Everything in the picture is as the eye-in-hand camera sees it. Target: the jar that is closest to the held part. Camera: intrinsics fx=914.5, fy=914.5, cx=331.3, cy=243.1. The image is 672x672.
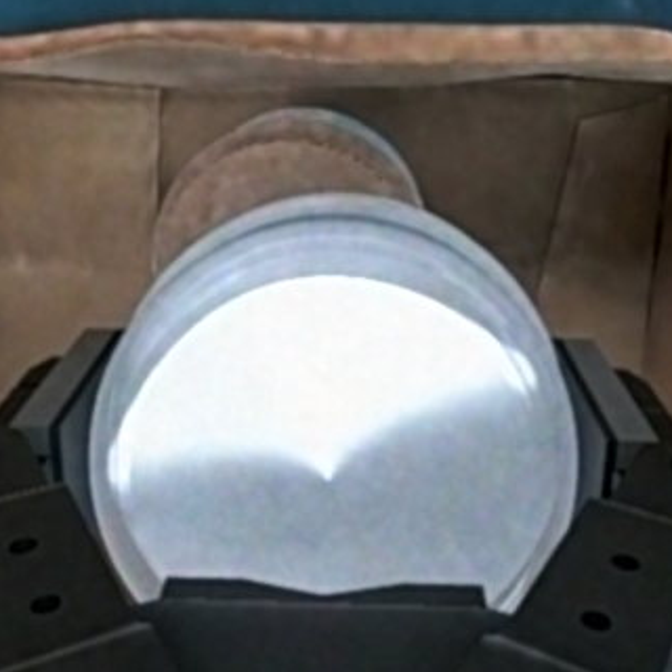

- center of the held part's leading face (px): [337, 402]
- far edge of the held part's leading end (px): [296, 598]
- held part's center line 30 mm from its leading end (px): [331, 460]
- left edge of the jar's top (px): [156, 249]
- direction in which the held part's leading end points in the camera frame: [0.03, -0.09, 0.99]
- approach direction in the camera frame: [0.04, -0.21, 0.98]

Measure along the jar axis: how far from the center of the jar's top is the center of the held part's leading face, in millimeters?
Unclear when looking along the axis: roughly 42 to 64 mm. A look from the side would settle it.
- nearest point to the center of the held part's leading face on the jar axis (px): [259, 359]

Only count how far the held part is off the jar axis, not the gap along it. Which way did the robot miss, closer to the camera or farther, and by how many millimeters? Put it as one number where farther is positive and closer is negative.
+4.7 mm

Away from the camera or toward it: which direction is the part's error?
Away from the camera.

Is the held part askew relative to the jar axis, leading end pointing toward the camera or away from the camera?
away

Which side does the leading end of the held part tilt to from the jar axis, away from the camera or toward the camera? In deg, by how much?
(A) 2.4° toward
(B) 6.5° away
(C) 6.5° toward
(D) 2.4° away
B

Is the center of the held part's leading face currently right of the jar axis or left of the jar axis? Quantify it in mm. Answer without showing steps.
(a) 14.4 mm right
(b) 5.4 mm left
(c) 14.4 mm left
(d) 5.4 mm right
a

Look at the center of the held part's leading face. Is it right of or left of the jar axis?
right
